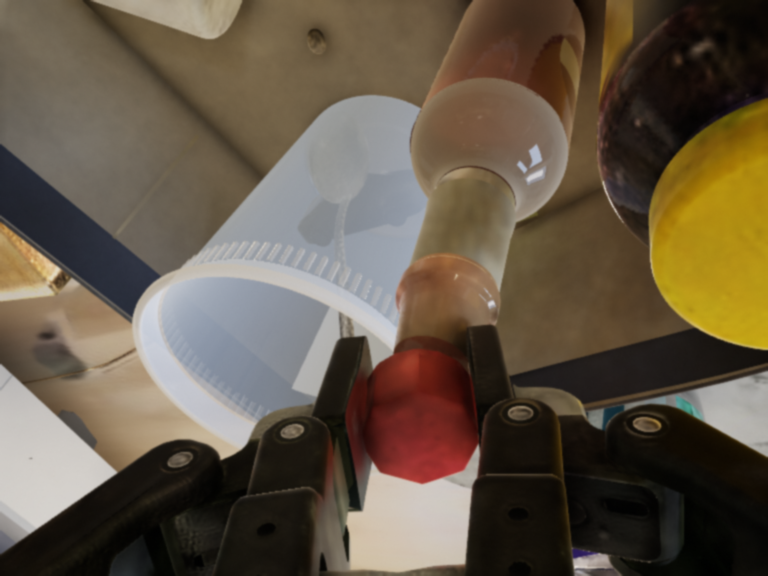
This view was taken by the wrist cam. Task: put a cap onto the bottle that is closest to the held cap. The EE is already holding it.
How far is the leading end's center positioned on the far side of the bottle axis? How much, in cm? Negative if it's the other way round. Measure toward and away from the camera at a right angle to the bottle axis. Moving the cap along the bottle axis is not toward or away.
-0.02
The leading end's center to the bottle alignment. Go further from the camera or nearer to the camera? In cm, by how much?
Further, 0.02 cm
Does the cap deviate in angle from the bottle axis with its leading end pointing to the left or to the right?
Left
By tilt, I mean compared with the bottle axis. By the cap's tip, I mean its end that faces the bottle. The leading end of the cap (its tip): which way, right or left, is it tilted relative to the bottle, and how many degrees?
Left, 9.9°
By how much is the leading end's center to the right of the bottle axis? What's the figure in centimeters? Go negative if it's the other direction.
-0.05
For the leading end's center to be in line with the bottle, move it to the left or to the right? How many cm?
Right, 0.05 cm
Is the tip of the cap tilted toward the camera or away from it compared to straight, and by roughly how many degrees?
Away from the camera, 16.4°
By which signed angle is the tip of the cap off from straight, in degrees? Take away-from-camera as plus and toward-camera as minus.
+16.4°
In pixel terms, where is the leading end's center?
(419, 394)
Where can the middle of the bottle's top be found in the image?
(431, 362)
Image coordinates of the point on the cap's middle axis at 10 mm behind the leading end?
(419, 425)
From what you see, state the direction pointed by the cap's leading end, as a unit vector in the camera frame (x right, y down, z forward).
[0.04, -0.50, 0.86]
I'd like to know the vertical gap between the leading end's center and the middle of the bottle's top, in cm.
0.96 cm
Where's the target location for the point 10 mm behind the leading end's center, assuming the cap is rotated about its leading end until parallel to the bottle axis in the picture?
(409, 432)
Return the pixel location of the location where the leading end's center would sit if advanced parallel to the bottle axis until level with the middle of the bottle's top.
(428, 361)
